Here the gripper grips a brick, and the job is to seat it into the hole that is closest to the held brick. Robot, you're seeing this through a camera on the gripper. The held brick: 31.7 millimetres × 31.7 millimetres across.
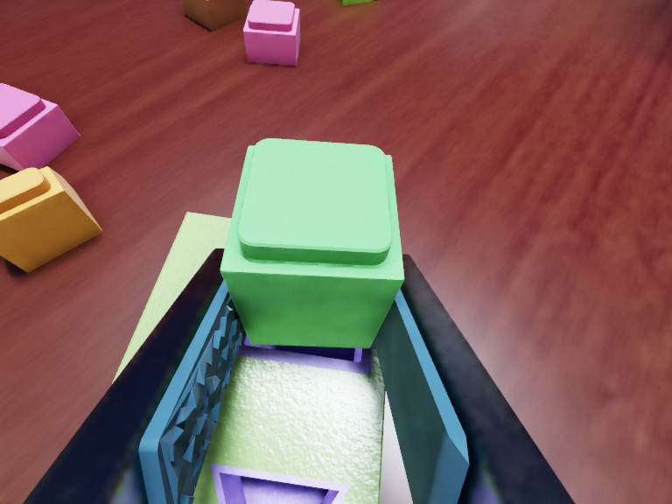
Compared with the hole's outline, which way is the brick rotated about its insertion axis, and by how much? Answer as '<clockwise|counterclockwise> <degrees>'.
counterclockwise 6

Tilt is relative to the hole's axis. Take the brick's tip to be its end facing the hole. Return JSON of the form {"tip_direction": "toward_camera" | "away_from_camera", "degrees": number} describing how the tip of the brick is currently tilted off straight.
{"tip_direction": "toward_camera", "degrees": 3}

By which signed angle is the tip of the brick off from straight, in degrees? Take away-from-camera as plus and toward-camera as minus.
-3°

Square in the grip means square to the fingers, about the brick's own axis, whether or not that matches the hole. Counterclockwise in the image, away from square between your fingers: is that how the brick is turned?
No

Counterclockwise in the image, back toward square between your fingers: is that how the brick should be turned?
Yes
